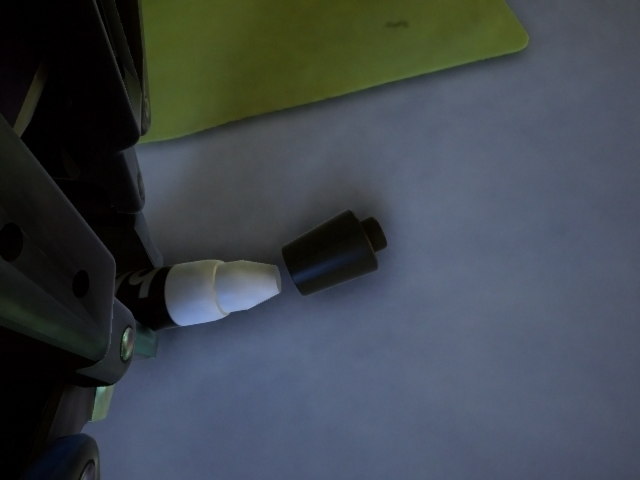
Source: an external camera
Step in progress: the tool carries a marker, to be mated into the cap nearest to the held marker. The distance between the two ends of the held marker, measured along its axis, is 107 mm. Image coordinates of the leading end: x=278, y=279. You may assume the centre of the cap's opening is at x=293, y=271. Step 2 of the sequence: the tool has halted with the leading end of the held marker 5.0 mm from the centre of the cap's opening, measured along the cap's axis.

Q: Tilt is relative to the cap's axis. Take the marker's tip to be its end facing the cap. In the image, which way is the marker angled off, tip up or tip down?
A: Tip down
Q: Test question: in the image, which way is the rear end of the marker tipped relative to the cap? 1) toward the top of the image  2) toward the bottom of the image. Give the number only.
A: 1
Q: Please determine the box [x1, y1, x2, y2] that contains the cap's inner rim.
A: [282, 248, 304, 294]
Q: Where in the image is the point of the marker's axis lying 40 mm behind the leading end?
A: x=145, y=300
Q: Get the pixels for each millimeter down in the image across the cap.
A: 3.4
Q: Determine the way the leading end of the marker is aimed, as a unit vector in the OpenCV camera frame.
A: [0.99, -0.16, -0.02]
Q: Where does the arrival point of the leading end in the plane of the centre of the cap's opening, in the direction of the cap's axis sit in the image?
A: x=293, y=271
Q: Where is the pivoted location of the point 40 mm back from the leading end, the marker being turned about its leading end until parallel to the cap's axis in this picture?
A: x=155, y=336
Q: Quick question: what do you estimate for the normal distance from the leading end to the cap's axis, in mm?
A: 0.2 mm
